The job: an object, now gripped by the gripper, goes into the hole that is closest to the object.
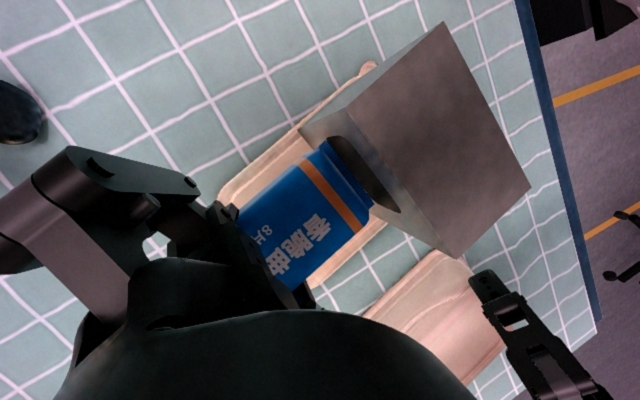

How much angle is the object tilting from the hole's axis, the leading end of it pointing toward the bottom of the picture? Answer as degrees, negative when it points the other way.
1
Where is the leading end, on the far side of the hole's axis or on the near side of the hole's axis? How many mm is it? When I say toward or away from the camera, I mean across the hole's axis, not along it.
Unclear from this view: somewhere between 2.0 mm to the near side and 9.0 mm to the far side. A closer look or another angle would help.
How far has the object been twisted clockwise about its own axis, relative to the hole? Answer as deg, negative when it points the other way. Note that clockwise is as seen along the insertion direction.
-1
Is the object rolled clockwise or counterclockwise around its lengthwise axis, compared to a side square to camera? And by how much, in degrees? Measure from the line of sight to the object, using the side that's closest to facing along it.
Clockwise, 16°
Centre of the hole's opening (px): [362, 174]
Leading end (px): [351, 173]
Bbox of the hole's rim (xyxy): [323, 134, 406, 216]
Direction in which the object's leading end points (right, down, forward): [0.75, -0.66, 0.07]
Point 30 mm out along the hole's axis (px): [324, 208]
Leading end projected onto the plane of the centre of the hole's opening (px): [355, 169]
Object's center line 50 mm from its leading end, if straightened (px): [289, 229]
